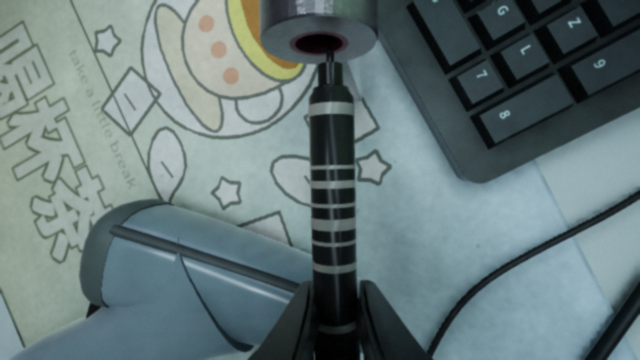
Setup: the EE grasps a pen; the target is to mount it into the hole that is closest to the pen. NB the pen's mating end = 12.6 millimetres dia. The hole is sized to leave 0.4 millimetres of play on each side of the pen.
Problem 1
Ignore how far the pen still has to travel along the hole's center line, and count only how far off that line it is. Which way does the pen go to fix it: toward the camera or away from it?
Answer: Away from the camera, 3 mm.
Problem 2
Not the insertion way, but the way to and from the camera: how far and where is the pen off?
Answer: 3 mm too close to the camera
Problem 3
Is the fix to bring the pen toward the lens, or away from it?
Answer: Away from the lens, 3 mm.
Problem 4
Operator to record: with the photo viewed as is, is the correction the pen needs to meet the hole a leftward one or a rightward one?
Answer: Leftward
